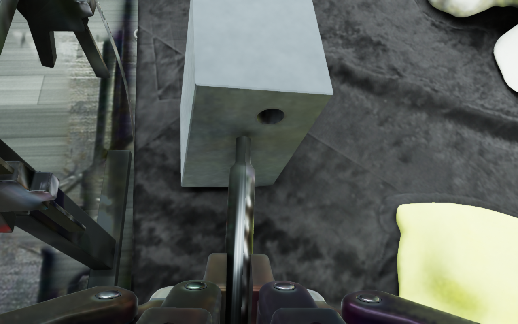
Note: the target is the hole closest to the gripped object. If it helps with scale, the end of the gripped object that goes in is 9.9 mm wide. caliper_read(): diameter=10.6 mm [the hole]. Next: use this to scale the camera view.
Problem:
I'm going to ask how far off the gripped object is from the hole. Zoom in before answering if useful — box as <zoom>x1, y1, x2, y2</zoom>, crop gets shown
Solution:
<zoom>170, 80, 310, 220</zoom>
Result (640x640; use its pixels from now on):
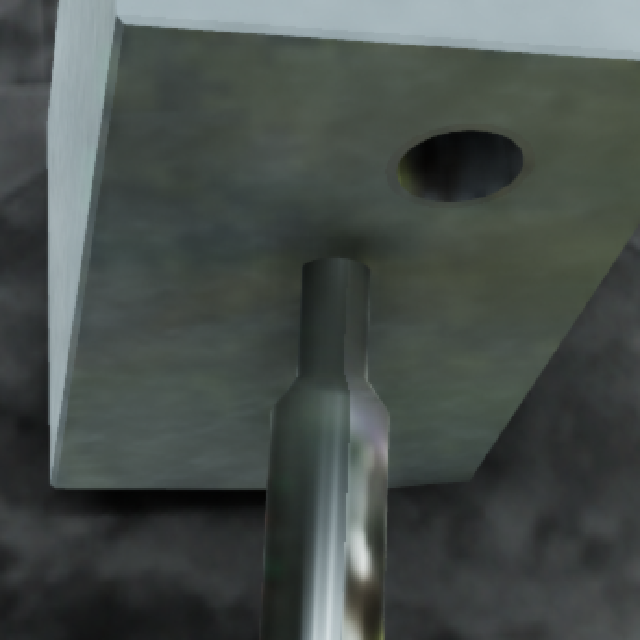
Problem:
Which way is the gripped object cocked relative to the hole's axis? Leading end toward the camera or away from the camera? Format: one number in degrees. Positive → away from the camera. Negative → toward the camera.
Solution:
-7
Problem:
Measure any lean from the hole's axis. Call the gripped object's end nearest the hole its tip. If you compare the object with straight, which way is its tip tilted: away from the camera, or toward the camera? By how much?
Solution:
Toward the camera, 7 degrees
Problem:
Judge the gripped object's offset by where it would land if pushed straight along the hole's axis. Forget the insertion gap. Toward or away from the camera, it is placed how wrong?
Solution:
Too far away from the camera
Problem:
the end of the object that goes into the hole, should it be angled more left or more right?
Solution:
left
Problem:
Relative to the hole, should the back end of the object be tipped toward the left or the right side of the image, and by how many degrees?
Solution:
Toward the right side, 7 degrees
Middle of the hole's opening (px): (460, 167)
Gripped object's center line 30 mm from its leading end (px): (322, 614)
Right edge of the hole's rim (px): (524, 160)
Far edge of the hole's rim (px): (461, 201)
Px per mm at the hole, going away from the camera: 6.6
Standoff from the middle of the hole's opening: 3.3 mm
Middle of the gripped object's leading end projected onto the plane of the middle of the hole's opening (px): (333, 238)
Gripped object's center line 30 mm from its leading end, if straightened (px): (366, 600)
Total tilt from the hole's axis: 10°
